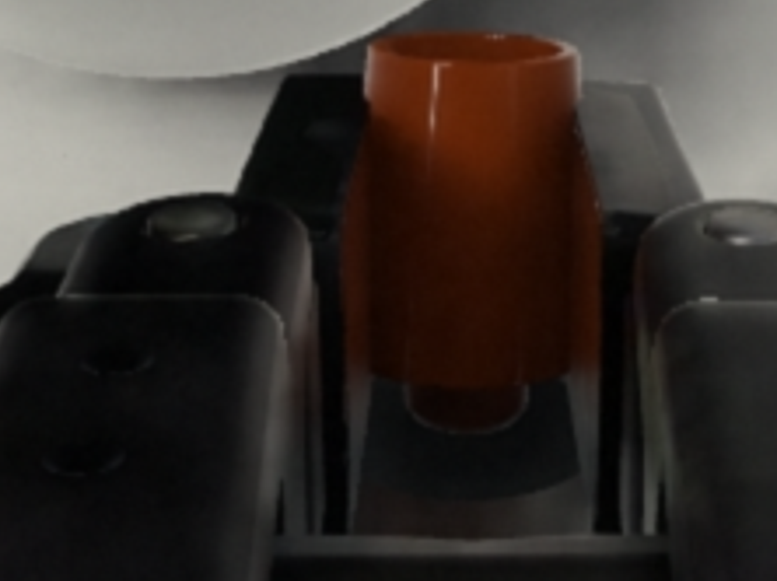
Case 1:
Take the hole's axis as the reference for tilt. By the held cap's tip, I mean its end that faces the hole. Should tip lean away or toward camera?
away

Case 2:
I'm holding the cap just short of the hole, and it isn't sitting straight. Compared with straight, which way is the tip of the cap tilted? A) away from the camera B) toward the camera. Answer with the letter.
B

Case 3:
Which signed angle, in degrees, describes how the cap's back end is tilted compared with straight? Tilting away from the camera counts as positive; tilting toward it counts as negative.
+10°

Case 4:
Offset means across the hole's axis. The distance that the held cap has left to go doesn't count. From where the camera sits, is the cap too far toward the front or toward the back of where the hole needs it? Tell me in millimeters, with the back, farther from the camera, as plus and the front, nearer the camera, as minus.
-1.5 mm
